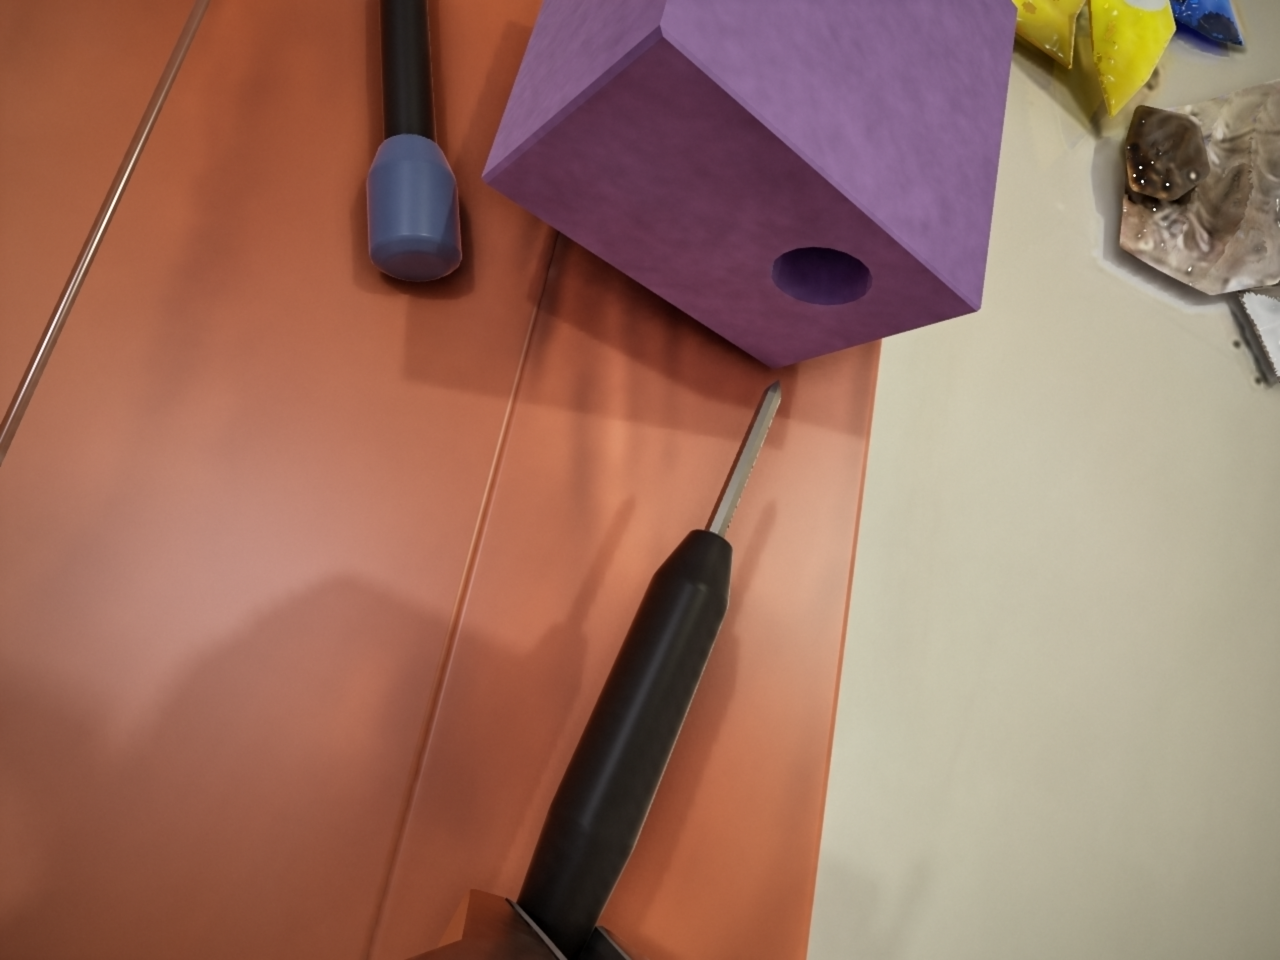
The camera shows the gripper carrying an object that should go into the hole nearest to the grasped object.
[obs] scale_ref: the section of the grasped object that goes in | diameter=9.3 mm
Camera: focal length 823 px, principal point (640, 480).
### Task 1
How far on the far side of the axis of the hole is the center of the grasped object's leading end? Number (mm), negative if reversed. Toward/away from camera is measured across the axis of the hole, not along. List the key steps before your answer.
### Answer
Leading end at (779, 379), hole at (820, 277)
Gap along the axis ≈ 16.0 mm
Pushed straight in, it lands at (801, 268)
Its miss has a component of 6.0 px toward the camera
Scale that way ≈ 4.39 px/mm
Offset = 6.0 / 4.39 = 1.4 mm
Answer: -1.4
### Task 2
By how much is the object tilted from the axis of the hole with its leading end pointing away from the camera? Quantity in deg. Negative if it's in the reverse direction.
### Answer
4
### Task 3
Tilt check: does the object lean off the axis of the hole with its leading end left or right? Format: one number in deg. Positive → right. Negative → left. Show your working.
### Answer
Leading end at (779, 379)
50 mm back along its center line: (614, 773)
If it were straight, that would be at (694, 800)
The difference has a component of 82.4 px left
At about 9.58 px/mm, that's 82.4 / 9.58 = 8.6 mm
Its tail end leans asin(8.6 / 50) = 10° that way, so its leading end points right
Answer: 10
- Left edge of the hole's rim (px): (770, 269)
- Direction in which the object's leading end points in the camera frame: [0.40, -0.86, 0.32]
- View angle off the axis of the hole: 57 deg
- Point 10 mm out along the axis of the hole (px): (807, 344)
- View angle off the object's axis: 61 deg
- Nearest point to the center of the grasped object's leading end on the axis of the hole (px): (799, 387)
